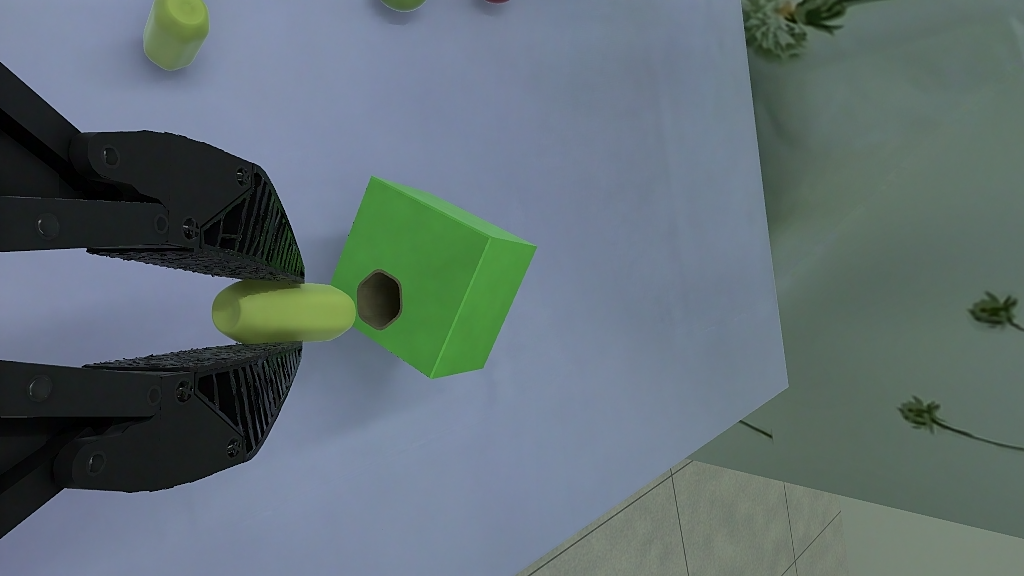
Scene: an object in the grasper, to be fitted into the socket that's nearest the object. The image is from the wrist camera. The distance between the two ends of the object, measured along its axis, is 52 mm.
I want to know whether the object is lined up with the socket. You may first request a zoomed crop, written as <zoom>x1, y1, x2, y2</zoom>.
<zoom>160, 130, 470, 440</zoom>
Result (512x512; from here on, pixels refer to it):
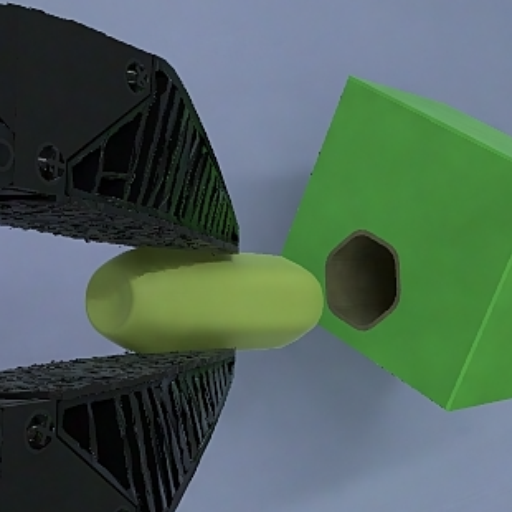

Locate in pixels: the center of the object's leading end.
[301, 302]

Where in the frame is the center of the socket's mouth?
[361, 280]

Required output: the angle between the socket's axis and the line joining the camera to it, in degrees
39 degrees

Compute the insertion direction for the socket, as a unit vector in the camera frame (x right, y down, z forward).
[0.44, 0.02, 0.90]

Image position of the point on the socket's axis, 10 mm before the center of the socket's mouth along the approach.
[335, 280]

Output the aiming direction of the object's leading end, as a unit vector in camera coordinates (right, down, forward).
[0.40, 0.05, 0.92]

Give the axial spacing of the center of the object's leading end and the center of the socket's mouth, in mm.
25.3 mm

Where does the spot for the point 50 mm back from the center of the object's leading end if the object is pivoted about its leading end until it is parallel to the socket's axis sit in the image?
[110, 306]

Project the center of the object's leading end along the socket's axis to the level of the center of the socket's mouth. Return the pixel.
[371, 300]

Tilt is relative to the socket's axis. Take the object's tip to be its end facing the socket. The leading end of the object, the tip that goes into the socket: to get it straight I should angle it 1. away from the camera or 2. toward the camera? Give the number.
2

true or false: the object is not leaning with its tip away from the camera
false

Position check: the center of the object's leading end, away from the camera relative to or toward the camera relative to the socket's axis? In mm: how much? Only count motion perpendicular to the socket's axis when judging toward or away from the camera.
toward, 3.0 mm

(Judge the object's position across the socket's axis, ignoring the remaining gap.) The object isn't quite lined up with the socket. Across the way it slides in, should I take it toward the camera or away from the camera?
away

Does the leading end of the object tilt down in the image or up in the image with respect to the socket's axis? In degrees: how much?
down, 2 degrees

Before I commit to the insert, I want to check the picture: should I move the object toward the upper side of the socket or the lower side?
Move it toward the upper side in the picture.
